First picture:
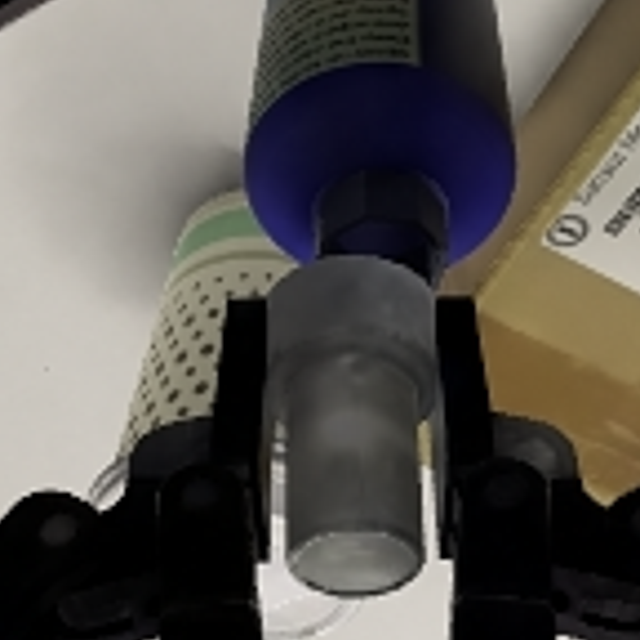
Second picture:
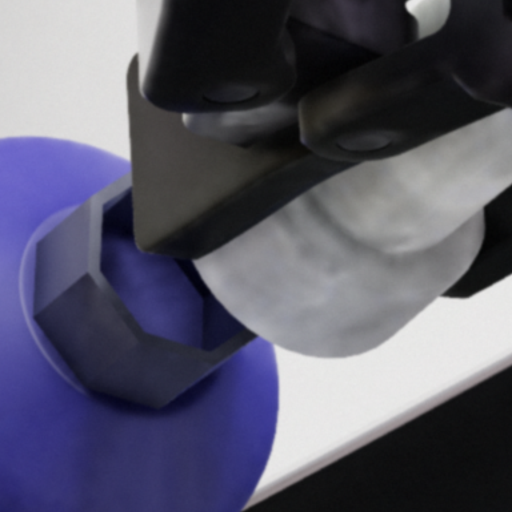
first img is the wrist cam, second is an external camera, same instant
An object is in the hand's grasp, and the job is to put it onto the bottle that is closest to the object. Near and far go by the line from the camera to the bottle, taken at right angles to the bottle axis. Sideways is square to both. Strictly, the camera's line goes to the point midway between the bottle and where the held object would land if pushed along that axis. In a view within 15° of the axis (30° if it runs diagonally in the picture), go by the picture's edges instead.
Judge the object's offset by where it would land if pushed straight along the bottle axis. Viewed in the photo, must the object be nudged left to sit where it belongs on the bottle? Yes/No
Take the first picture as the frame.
No
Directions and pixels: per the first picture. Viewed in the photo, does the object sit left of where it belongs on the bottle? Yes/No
Yes
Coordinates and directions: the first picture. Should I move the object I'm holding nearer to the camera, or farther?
I should move it farther.
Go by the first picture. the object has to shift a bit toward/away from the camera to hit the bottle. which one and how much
away, 2.6 mm
